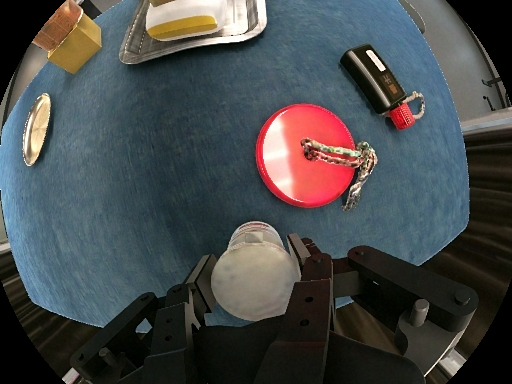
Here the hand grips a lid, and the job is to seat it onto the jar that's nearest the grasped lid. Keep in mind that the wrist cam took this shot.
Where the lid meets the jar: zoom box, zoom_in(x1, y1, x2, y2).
zoom_in(200, 170, 350, 320)
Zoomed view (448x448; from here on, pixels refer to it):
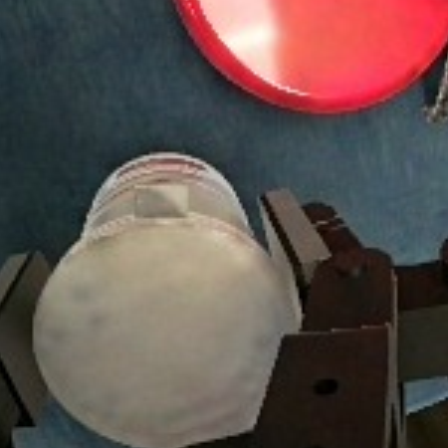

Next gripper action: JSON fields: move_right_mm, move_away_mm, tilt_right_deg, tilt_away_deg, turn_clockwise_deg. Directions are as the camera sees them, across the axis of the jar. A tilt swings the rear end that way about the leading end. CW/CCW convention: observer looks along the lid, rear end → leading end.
{"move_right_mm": 0.5, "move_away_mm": 0.9, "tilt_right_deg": 3, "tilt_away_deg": 4, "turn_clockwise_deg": 0}

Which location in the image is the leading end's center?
(167, 327)

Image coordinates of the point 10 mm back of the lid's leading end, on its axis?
(165, 350)

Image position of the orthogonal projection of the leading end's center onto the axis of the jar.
(170, 331)

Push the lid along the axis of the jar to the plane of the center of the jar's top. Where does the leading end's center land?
(166, 279)

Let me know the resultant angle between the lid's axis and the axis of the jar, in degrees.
5°
